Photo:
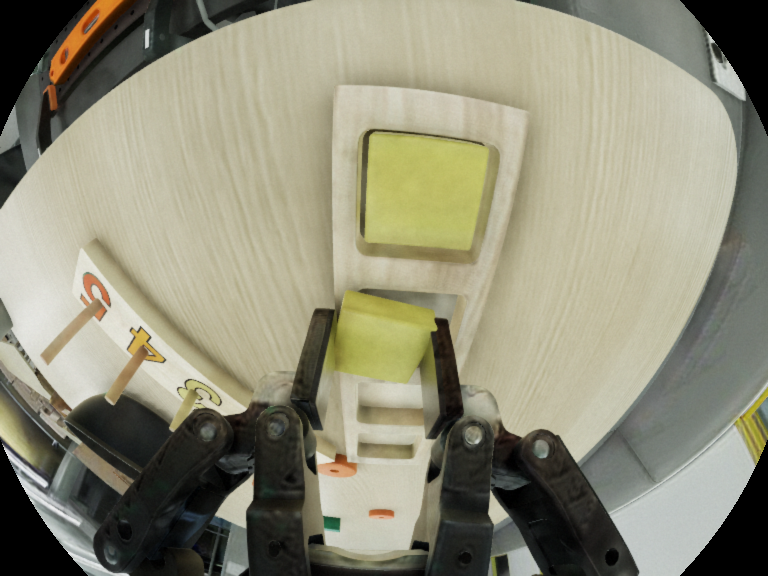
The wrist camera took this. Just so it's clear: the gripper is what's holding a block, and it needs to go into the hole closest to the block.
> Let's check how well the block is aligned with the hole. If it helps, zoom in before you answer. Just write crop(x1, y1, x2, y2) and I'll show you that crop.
crop(210, 200, 480, 470)
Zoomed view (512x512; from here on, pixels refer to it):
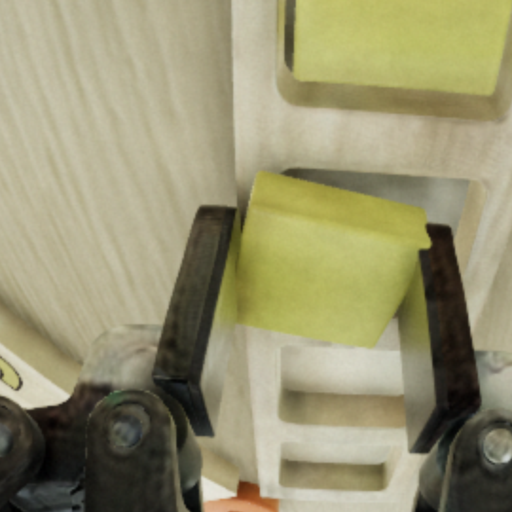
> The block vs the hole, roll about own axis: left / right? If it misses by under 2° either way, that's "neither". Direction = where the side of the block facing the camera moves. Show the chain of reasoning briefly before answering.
Across its leading end, its midline runs from [242, 230] to [397, 263]
Matched to the hole, that would run from [241, 242] to [401, 252]
So it's rolled about 12° right
Answer: right
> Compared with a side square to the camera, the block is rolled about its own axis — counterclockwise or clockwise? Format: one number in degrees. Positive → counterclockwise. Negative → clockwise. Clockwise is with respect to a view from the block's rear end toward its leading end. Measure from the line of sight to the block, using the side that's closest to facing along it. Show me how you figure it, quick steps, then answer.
Across its leading end, its midline runs from [242, 230] to [397, 263]
Square to the camera, that would run from [241, 243] to [402, 251]
So it's rolled about 13° clockwise
Answer: -13
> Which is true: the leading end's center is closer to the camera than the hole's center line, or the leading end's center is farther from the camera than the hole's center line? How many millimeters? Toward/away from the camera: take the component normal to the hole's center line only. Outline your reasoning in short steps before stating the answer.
Leading end at [321, 248], hole at [373, 254]
Gap along the axis ≈ 1.0 mm
Pushed straight in, it lands at [322, 244]
Its miss has a component of 10.3 px closer to the camera
Scale that way ≈ 3.76 px/mm
Offset = 10.3 / 3.76 = 2.7 mm
Answer: closer, 2.7 mm
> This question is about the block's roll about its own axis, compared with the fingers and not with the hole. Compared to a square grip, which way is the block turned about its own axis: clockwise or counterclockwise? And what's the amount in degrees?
clockwise, 12°
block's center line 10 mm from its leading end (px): [320, 286]
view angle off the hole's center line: 43°
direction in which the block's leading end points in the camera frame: [0.02, -0.59, 0.81]
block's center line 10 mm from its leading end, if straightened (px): [320, 285]
